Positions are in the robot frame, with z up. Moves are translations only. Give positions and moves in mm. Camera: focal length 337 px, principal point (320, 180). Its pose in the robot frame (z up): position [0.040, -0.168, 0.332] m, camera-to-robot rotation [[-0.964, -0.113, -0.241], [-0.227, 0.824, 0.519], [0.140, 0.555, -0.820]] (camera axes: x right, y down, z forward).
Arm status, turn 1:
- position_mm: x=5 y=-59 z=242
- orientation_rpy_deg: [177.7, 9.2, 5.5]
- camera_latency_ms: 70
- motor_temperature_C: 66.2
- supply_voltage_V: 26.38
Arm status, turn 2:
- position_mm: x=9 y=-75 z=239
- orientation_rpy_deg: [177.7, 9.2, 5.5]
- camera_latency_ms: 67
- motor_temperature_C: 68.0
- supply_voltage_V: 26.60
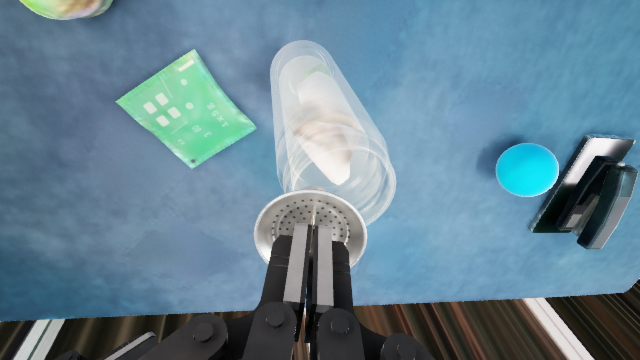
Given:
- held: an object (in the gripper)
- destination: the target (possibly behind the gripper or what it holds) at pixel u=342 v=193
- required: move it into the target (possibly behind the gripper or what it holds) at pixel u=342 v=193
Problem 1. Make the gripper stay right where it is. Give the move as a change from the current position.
x=0 y=0 z=0
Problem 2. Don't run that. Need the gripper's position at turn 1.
x=5 y=-59 z=242
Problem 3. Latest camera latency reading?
67 ms
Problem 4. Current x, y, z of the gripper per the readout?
x=9 y=-75 z=239
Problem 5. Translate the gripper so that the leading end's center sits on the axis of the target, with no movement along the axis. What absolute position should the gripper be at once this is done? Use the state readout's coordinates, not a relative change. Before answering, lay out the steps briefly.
Now at x=9 y=-75 z=239
Move by x=-15 y=-4 z=0
x: 9 - 15 = -6
y: -75 - 4 = -79
z: 239 + 0 = 239
Final answer: x=-6 y=-79 z=239
